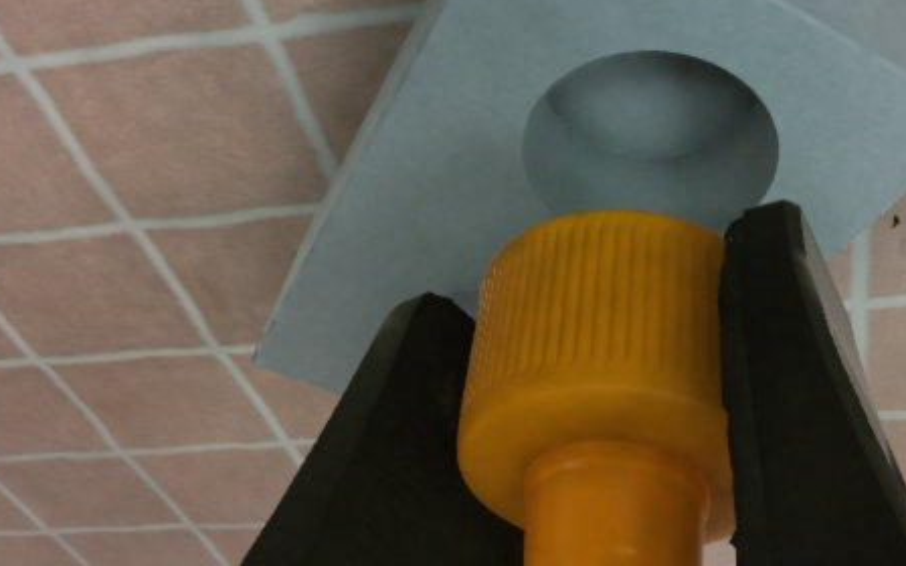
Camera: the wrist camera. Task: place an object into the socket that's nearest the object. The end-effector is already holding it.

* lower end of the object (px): [625, 310]
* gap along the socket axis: 25 mm
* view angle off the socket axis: 40°
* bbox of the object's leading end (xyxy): [480, 205, 775, 394]

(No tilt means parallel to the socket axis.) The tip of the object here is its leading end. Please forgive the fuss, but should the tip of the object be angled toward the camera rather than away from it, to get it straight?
No

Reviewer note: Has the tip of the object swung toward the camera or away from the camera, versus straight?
The tip has swung 2° toward the camera.

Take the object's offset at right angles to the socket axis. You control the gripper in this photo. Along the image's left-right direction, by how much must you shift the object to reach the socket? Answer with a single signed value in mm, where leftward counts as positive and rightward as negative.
-2 mm

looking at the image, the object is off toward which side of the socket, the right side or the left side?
the left side

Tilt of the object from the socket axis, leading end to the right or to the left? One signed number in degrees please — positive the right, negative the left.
1
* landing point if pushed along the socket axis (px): [632, 160]
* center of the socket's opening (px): [648, 158]
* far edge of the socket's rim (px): [645, 248]
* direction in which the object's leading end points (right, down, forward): [0.09, -0.67, 0.74]
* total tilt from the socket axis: 2°
